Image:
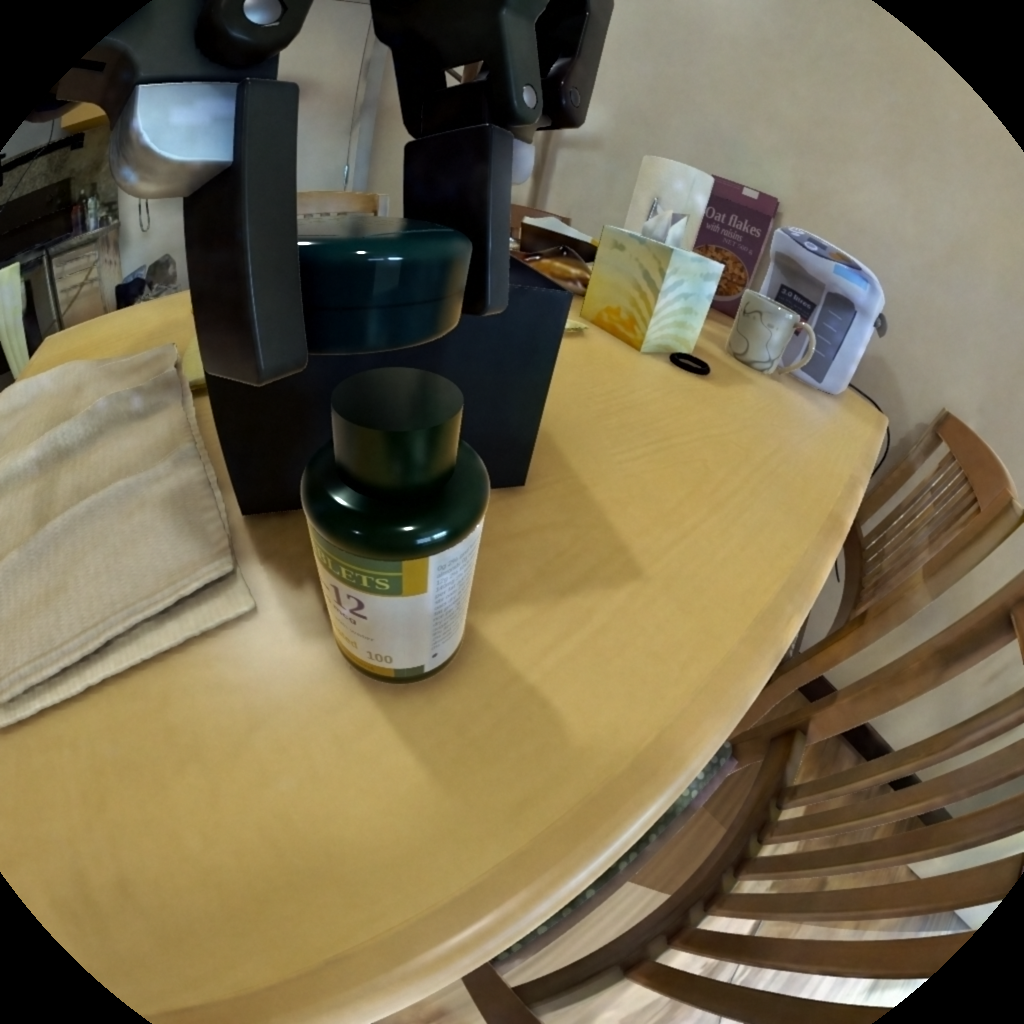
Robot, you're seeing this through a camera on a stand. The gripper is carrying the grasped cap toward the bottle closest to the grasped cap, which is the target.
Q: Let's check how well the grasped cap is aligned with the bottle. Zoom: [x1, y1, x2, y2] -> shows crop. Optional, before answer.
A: [130, 140, 580, 590]
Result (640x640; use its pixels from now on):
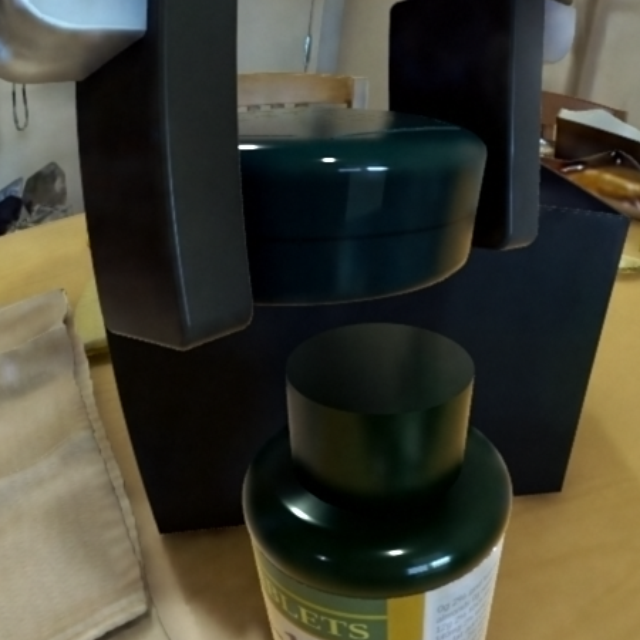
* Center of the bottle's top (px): [380, 362]
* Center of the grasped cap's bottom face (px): [310, 245]
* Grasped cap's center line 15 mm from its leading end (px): [316, 127]
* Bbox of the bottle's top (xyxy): [286, 323, 473, 414]
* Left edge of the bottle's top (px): [285, 365]
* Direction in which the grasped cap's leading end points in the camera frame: [-0.19, 0.72, 0.67]
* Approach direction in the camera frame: [-0.18, 0.72, 0.67]
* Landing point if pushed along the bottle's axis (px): [312, 408]
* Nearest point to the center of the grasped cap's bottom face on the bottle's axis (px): [389, 218]
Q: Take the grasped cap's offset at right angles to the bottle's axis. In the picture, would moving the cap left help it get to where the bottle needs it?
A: No
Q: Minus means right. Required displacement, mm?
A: -10 mm
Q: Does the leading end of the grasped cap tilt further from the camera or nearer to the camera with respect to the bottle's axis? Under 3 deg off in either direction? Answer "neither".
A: neither
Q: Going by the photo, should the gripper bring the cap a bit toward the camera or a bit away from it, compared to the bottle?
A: A bit away from the camera, 13 mm.
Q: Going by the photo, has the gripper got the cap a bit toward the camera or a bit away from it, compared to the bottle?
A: A bit toward the camera, 13 mm.
